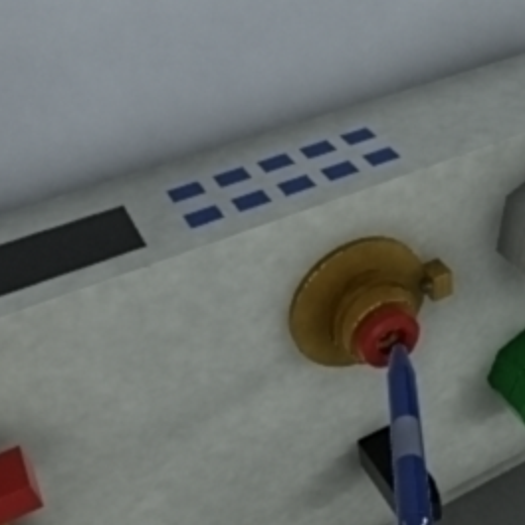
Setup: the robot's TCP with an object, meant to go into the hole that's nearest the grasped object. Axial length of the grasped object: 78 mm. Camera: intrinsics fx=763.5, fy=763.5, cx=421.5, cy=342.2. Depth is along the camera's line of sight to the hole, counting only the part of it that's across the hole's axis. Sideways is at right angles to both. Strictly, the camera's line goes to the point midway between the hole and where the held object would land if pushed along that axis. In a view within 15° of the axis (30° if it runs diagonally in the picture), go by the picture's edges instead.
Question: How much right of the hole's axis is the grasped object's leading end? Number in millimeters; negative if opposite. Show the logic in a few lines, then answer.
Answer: Leading end at (398, 347), hole at (394, 344)
Gap along the axis ≈ 2.0 mm
Pushed straight in, it lands at (395, 343)
Its miss has a component of 1.5 px right
Scale that way ≈ 3.64 px/mm
Offset = 1.5 / 3.64 = 0.4 mm
So: 0.4

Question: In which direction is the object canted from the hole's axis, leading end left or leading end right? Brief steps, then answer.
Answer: Leading end at (398, 347)
50 mm back along its center line: (412, 498)
If it were straight, that would be at (505, 472)
The difference has a component of 86.2 px left
At about 4.38 px/mm, that's 86.2 / 4.38 = 19.7 mm
Its rear end leans asin(19.7 / 50) = 23° that way, so its leading end points right
So: Right

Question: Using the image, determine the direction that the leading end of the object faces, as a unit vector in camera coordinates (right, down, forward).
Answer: [-0.09, -0.67, 0.73]

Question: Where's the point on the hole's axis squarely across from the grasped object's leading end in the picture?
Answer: (397, 348)

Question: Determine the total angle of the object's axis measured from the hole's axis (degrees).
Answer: 26 deg
